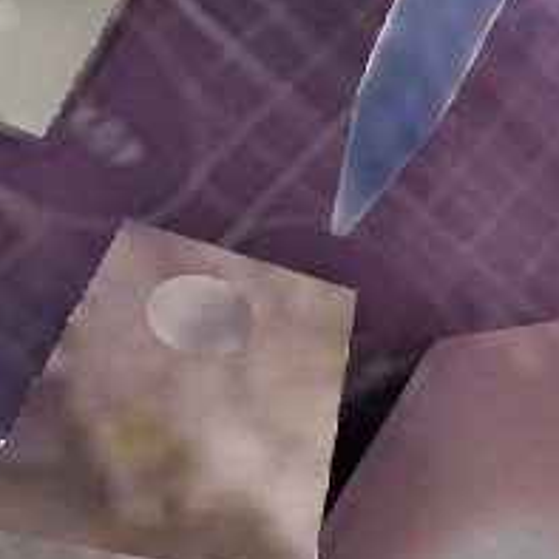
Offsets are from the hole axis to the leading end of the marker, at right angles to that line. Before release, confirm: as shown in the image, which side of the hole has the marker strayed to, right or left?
Right
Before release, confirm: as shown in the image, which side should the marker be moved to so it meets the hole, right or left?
Left
